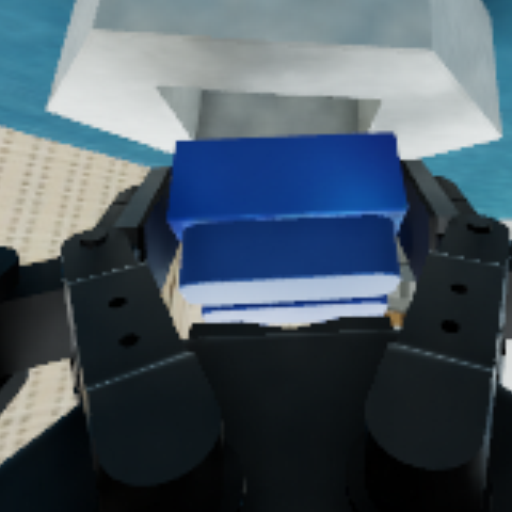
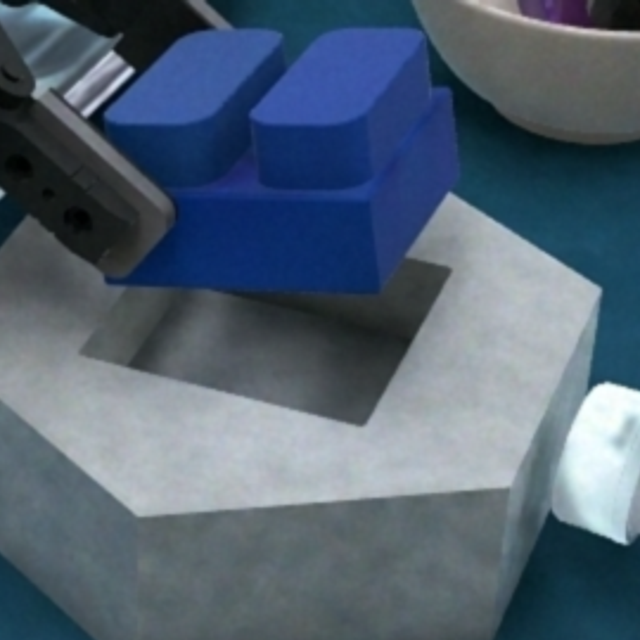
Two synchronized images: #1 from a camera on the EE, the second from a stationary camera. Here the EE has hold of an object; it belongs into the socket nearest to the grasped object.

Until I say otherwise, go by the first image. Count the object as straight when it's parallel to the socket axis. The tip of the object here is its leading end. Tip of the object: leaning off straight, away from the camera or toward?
Away
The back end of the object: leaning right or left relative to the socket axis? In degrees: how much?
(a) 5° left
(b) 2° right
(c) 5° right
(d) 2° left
c
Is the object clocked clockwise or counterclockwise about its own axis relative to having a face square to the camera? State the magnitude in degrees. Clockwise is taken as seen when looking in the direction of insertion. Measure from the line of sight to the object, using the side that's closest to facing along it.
1° counterclockwise
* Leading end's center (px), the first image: (288, 178)
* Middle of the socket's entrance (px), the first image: (273, 125)
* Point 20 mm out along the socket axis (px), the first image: (267, 186)
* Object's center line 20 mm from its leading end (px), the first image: (290, 243)
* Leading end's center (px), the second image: (286, 232)
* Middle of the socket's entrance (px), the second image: (270, 310)
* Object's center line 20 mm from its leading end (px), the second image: (275, 147)
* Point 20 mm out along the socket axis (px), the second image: (273, 234)
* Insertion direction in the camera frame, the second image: [-0.01, 0.79, 0.62]
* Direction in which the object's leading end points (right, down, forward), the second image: [0.14, 0.87, 0.47]
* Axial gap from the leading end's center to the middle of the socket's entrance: 17 mm
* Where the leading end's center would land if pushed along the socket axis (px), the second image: (283, 295)
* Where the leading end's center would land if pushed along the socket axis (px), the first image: (292, 127)
